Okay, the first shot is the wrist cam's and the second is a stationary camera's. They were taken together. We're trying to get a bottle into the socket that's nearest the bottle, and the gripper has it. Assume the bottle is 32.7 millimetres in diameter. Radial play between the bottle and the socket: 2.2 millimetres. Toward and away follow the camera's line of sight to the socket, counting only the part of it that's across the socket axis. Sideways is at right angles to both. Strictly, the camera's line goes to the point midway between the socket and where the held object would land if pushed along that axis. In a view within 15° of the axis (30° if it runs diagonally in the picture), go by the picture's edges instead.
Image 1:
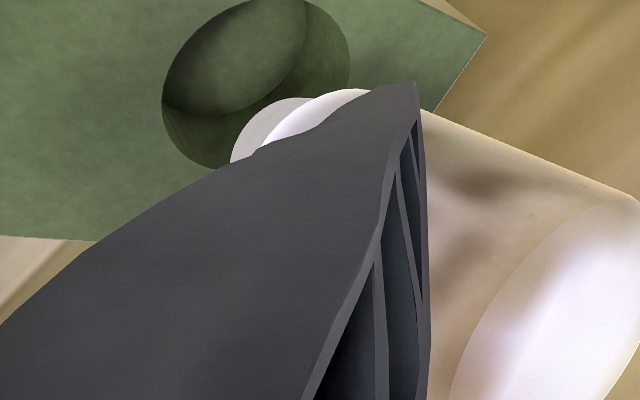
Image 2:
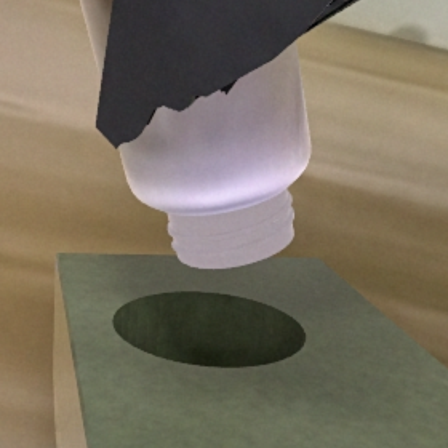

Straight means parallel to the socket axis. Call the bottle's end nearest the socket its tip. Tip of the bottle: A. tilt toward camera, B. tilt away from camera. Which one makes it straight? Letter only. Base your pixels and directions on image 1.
A
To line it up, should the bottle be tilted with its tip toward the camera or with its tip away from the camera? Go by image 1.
Tilt it 12° with its tip toward the camera.
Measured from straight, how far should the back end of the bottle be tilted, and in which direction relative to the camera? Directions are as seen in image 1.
12°, away from the camera
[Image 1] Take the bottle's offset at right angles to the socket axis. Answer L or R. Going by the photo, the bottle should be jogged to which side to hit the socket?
R
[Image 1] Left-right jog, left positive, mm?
-3 mm
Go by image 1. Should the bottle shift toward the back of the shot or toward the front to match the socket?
Toward the front
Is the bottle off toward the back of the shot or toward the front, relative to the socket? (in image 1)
Toward the back
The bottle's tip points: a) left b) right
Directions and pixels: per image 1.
a
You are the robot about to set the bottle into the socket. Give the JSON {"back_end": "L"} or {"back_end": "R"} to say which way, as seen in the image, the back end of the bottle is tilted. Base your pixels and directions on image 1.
{"back_end": "R"}
